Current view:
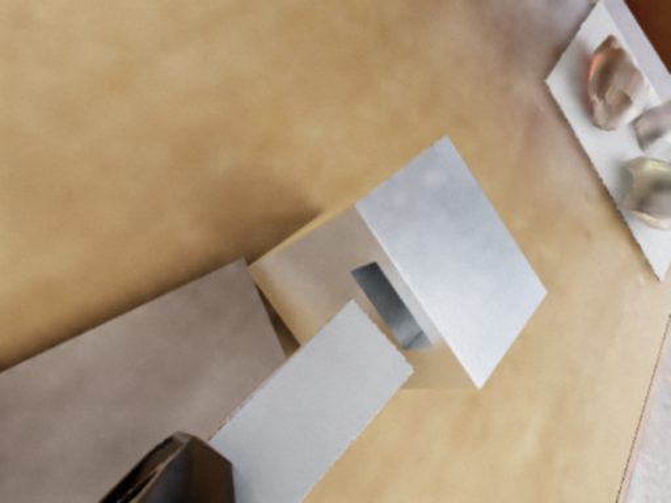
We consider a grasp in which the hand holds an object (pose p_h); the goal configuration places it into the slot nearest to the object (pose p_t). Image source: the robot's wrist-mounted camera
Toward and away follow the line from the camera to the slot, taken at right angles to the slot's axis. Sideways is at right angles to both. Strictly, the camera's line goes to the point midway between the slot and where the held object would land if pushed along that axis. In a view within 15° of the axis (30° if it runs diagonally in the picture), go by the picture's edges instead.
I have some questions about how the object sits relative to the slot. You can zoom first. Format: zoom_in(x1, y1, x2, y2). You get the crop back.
zoom_in(200, 133, 570, 503)
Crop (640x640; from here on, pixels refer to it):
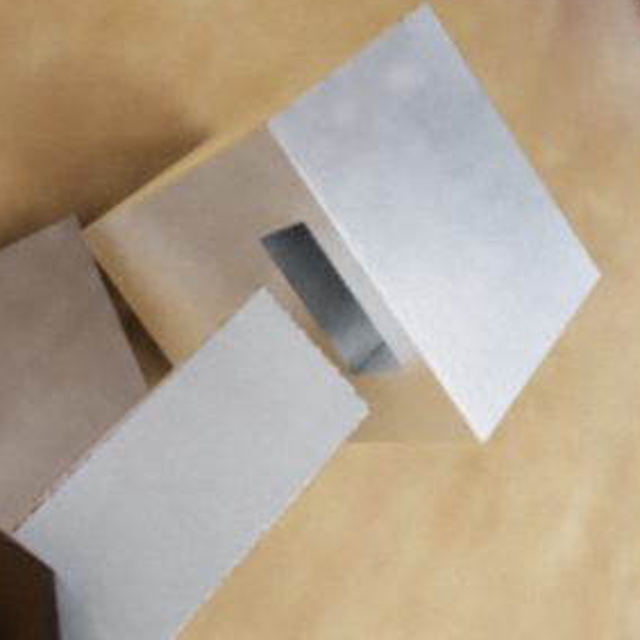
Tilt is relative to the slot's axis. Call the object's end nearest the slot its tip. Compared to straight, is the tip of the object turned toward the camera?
Yes
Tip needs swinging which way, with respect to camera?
Away from the camera.
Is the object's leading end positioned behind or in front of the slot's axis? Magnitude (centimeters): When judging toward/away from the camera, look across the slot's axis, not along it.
Behind, 0.41 cm
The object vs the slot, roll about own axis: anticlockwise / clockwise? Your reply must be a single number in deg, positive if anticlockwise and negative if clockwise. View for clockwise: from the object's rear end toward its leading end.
+13
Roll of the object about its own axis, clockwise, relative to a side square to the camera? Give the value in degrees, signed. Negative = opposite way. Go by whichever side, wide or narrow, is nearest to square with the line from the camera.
+7
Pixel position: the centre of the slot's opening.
(329, 302)
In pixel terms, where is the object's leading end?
(307, 349)
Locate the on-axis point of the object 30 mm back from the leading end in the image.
(132, 530)
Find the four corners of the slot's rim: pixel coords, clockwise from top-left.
(258, 238), (303, 221), (404, 369), (352, 375)
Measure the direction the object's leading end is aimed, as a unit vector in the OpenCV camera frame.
[0.68, -0.59, 0.43]
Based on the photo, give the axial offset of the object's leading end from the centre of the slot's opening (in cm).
0.47 cm
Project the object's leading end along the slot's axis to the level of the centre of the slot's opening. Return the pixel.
(328, 327)
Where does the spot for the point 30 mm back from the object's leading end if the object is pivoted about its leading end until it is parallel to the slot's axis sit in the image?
(139, 524)
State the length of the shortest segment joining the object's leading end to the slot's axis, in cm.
0.46 cm
